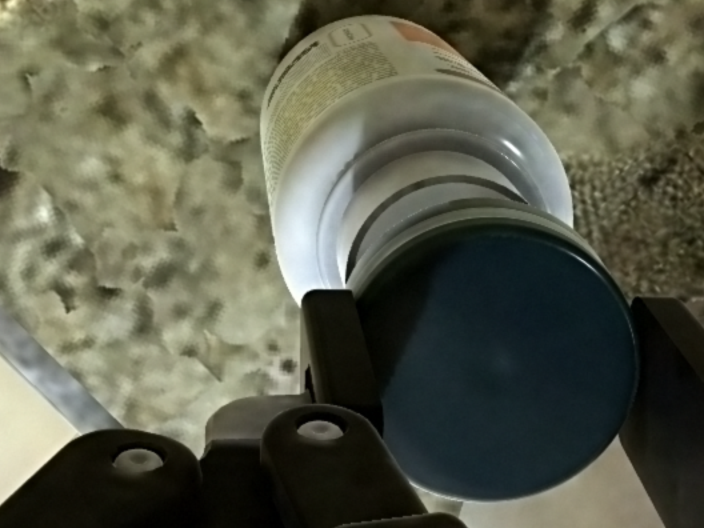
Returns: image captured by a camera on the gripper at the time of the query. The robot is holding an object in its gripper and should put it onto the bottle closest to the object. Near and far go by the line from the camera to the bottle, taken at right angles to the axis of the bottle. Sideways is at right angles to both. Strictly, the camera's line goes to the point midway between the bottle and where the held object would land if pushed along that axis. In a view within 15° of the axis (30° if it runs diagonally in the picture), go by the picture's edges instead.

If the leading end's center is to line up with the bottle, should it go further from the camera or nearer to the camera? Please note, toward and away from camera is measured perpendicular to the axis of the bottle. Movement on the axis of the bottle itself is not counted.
Nearer
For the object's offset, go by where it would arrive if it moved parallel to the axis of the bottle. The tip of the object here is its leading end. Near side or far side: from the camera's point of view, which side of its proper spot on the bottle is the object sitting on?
Far side
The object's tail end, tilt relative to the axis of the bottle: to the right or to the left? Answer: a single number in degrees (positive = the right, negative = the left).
-3
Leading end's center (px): x=476, y=331
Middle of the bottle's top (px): x=451, y=277
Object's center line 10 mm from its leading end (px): x=487, y=360
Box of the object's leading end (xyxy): [336, 196, 618, 459]
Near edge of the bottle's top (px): x=403, y=186
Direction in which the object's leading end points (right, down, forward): [0.01, -0.23, 0.97]
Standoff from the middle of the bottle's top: 8.9 mm
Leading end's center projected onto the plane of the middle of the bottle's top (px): x=464, y=308
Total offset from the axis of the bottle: 5.4 mm
